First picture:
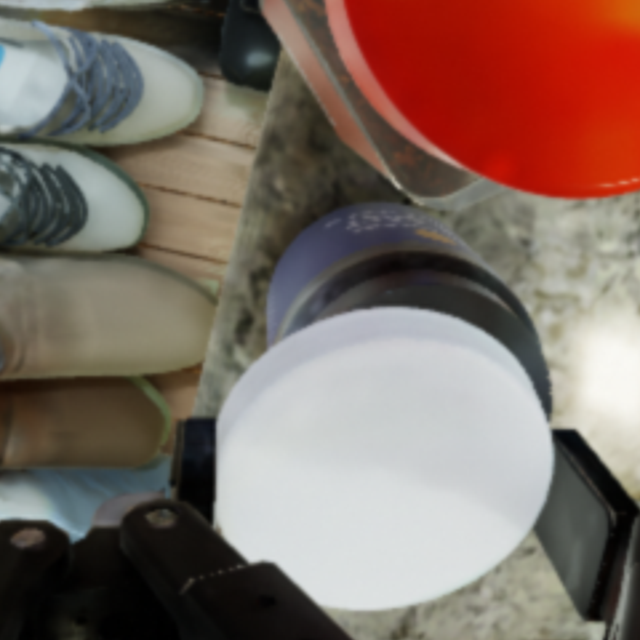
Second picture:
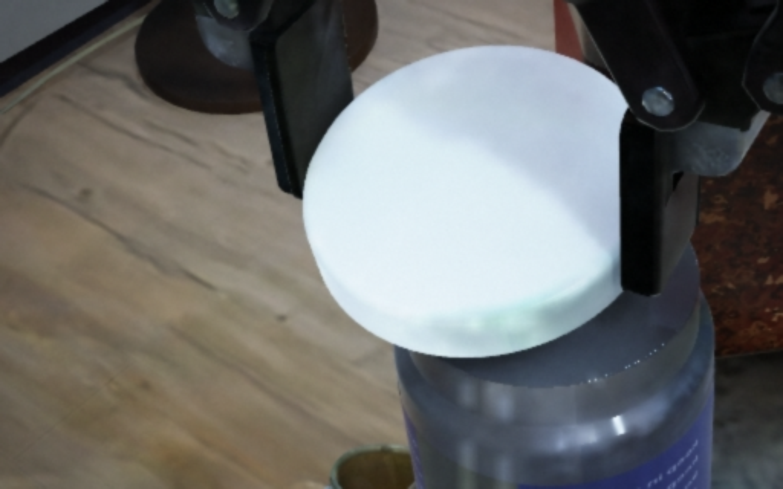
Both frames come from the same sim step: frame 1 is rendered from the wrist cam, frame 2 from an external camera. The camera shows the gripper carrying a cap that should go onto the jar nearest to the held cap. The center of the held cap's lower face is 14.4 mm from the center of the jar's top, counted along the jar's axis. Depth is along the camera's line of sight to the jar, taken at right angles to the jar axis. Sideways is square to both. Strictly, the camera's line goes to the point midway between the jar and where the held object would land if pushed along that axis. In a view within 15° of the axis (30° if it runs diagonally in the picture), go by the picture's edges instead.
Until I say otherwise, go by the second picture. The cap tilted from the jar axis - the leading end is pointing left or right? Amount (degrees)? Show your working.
Leading end at (483,209)
10 mm back along its center line: (475,176)
If it were straight, that would be at (479,168)
The difference has a component of 4.7 px left
At about 5.47 px/mm, that's 4.7 / 5.47 = 0.9 mm
Its back end leans asin(0.9 / 10) = 5° that way, so its leading end points right
So: 5° right
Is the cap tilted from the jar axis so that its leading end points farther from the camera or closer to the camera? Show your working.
If it were straight, the cap would be seen about 49° from end-on
It's seen about 39° from end-on
Its back end leans 49 - 39 = 10° closer to the camera, so its leading end points farther from the camera
So: Farther
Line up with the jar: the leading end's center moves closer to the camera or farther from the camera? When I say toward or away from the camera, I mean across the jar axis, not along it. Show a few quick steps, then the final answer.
The second picture: leading end at (483,209), jar at (546,273)
The first picture: leading end at (379,456), jar at (424,418)
Let g be the gap along the axis, d the offset away from the second picture's camera, and s the offset to the right in the second picture
s ≈ -11.2 mm
In the second picture it looks 12.6 mm out along the axis: 0.73 g + 0.69 d + 0.02 s = 12.6
In the first picture it looks 3.0 mm out along the axis: 0.44 g - 0.9 d + 0.03 s = 3.0
Solving: g = 14.4 mm, d = 3.3 mm
So: Closer
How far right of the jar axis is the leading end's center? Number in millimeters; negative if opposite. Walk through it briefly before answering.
Leading end at (483,209), jar at (546,273)
Gap along the axis ≈ 14.4 mm
Pushed straight on, it lands at (488,265)
Its miss has a component of 57.9 px left
Scale that way ≈ 5.17 px/mm
Offset = 57.9 / 5.17 = 11.2 mm
So: -11.2
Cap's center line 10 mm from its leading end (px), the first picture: (386,489)
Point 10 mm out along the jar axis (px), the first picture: (433,438)
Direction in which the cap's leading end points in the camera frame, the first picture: [-0.01, -0.66, 0.75]
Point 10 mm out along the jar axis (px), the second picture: (544,235)
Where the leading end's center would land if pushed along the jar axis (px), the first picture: (369,425)
